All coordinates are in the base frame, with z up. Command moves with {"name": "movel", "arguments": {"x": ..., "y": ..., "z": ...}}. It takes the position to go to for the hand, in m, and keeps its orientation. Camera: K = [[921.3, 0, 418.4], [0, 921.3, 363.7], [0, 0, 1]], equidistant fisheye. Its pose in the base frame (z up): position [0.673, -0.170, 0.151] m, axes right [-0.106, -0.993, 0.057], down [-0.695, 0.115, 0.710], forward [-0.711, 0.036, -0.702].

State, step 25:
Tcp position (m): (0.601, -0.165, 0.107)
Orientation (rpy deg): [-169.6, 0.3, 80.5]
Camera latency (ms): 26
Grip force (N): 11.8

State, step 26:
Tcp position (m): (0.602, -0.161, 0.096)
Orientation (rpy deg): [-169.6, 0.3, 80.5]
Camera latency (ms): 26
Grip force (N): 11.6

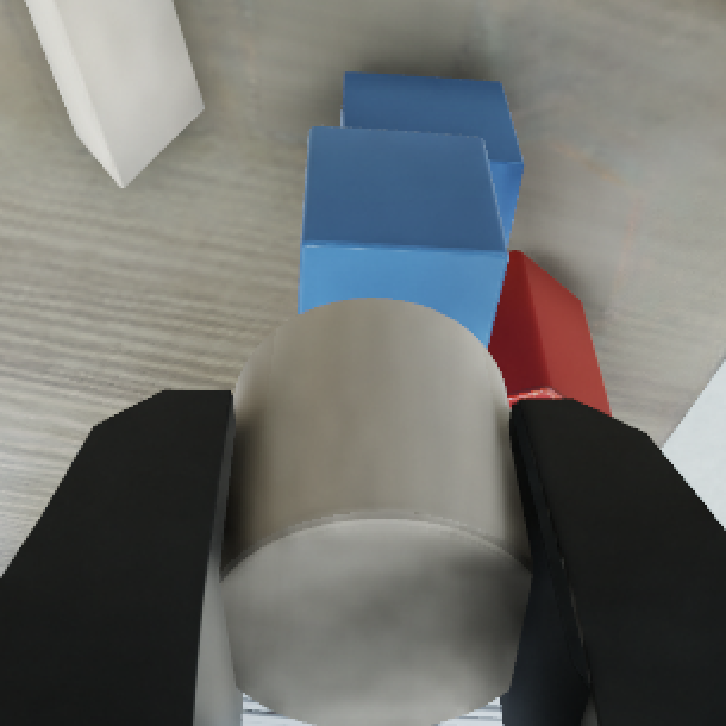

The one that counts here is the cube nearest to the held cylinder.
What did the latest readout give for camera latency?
26 ms
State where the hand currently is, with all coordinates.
(0.602, -0.161, 0.096)
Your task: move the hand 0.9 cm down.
{"name": "movel", "arguments": {"x": 0.602, "y": -0.161, "z": 0.087}}
